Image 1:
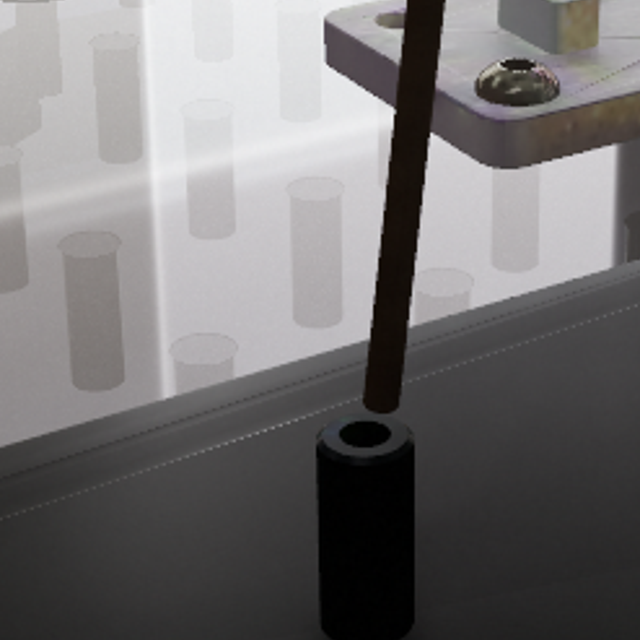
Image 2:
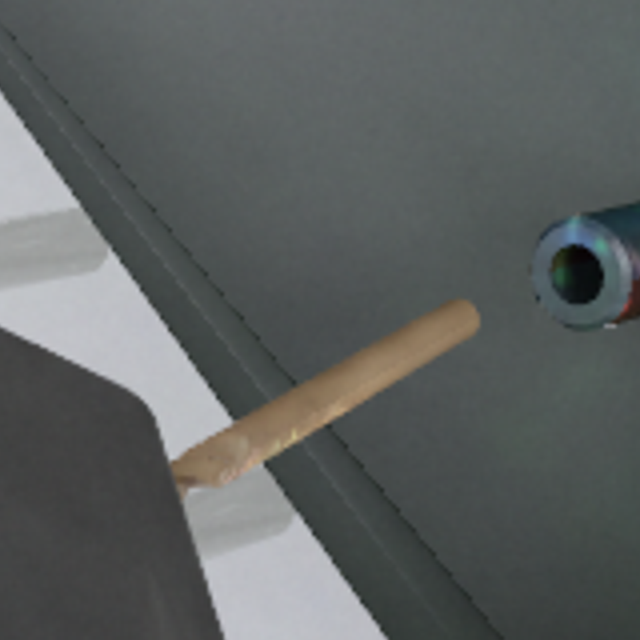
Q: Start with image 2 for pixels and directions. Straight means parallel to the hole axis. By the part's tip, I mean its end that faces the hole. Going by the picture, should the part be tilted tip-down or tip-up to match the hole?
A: tip-down
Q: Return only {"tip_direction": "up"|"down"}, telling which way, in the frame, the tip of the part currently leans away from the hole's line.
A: {"tip_direction": "up"}
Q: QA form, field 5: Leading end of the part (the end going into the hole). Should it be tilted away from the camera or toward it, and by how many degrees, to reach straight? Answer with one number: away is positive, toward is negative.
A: -6°
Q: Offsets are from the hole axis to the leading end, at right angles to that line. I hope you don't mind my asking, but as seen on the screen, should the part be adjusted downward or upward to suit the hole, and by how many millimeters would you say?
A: Upward, 0.7 mm
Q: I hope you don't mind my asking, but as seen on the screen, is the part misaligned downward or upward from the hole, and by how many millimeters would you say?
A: Downward, 0.7 mm
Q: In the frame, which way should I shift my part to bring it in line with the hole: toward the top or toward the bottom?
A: top
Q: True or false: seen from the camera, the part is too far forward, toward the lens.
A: False
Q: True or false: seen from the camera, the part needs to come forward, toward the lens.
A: True
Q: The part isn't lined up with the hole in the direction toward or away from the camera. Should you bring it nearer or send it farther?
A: Nearer
